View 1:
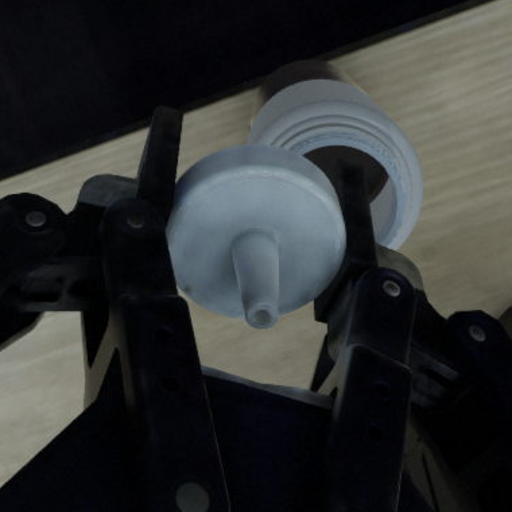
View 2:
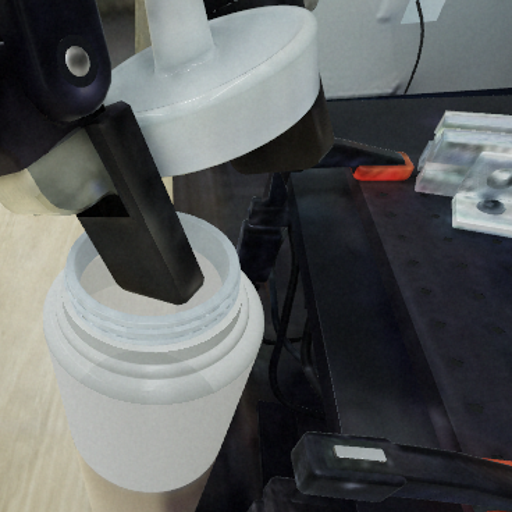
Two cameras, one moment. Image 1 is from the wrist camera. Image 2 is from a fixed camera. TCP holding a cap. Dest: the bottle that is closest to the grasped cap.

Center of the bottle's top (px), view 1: (335, 204)
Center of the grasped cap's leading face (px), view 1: (252, 222)
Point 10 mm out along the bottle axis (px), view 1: (339, 215)
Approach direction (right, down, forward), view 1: [0.05, -0.19, 0.98]
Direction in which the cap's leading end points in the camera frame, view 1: [-0.03, -0.45, 0.89]
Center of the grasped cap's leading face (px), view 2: (196, 118)
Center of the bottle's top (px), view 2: (149, 257)
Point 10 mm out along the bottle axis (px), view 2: (150, 216)
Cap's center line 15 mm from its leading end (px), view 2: (179, 33)
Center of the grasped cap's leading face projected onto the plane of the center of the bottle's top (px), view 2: (186, 203)
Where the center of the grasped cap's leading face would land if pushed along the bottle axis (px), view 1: (254, 200)

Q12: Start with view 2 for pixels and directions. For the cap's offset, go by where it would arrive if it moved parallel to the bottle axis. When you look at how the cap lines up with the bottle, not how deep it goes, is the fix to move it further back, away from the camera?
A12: No

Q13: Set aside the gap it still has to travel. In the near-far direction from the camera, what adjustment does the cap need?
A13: Move it nearer the camera.

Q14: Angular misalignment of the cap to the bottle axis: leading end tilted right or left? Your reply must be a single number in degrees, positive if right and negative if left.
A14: 16

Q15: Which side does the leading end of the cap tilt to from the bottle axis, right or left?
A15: Right

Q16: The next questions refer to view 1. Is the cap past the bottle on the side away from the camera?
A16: No

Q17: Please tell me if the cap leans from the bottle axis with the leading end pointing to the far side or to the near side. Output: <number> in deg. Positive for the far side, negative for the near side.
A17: -16
